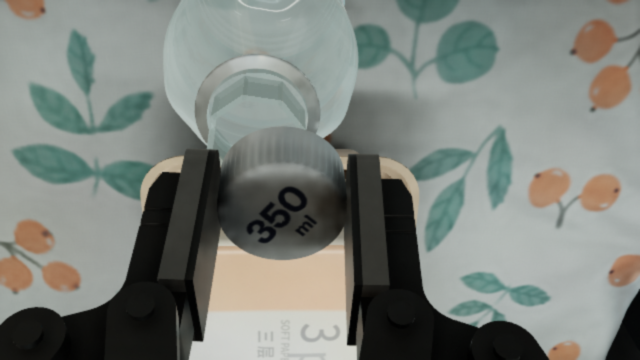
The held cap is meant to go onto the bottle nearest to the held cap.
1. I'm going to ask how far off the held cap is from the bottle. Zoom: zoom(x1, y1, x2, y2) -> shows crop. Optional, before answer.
zoom(160, 40, 400, 280)
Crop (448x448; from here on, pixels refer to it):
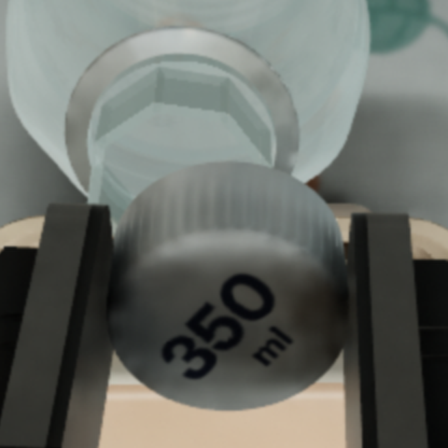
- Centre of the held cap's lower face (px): (228, 254)
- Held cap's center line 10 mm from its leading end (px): (228, 305)
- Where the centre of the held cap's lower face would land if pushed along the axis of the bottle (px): (228, 233)
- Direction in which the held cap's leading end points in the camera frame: [-0.04, -0.63, 0.77]
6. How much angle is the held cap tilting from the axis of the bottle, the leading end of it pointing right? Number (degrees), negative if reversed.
-1
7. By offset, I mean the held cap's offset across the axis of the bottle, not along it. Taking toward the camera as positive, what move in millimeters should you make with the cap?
7 mm
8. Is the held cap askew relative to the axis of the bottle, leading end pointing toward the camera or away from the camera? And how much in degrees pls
8 degrees toward
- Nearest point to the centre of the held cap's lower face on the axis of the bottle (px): (177, 207)
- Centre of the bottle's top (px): (179, 187)
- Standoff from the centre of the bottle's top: 5 mm
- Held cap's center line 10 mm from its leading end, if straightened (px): (228, 296)
